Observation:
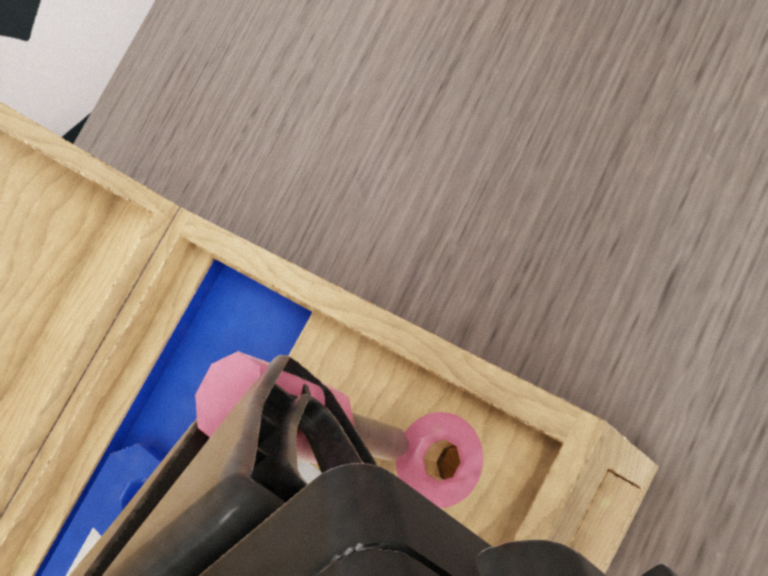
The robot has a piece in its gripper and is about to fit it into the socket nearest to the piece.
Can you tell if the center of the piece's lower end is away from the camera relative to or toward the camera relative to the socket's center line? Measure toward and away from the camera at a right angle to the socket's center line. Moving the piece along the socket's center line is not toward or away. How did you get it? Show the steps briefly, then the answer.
Leading end at (400, 445), socket at (438, 459)
Gap along the axis ≈ 1.4 mm
Pushed straight in, it lands at (402, 446)
Its miss has a component of 37.7 px away from the camera
Scale that way ≈ 3.85 px/mm
Offset = 37.7 / 3.85 = 9.8 mm
Final answer: Away
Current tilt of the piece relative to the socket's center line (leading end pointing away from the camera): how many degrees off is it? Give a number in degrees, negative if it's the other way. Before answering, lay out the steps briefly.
If it were straight, the piece would be seen about 27° from end-on
It's seen about 31° from end-on
Its tail end leans 31 - 27 = 4° away from the camera, so its leading end points toward the camera
Final answer: -4
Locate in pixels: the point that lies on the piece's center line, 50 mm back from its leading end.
(264, 407)
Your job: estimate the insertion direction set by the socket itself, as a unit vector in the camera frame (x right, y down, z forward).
[0.45, 0.32, 0.83]
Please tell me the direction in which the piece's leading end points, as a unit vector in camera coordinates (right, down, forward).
[0.51, 0.31, 0.80]
